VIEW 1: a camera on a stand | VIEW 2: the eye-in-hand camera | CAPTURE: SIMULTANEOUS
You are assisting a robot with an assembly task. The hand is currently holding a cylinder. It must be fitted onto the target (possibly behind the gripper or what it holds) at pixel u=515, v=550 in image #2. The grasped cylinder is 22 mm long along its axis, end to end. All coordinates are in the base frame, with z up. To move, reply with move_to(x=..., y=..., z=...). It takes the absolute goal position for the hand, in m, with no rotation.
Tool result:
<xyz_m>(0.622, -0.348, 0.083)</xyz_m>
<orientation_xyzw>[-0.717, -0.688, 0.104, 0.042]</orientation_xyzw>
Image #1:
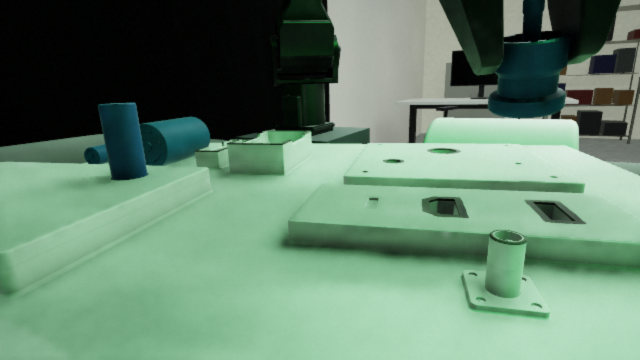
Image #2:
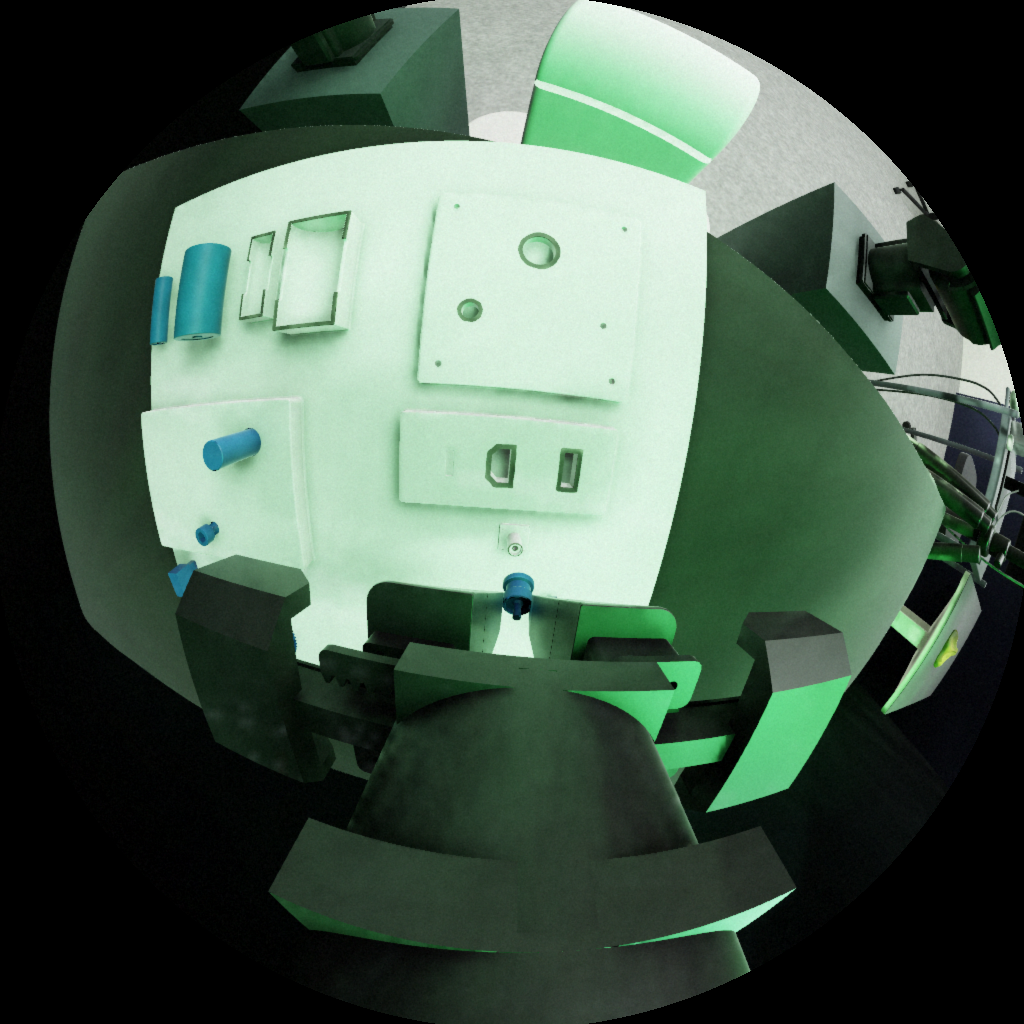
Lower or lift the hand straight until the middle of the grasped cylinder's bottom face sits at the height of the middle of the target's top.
move_to(x=0.622, y=-0.348, z=0.052)
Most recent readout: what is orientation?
[-0.717, -0.688, 0.104, 0.042]
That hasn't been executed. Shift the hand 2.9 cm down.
move_to(x=0.622, y=-0.348, z=0.054)
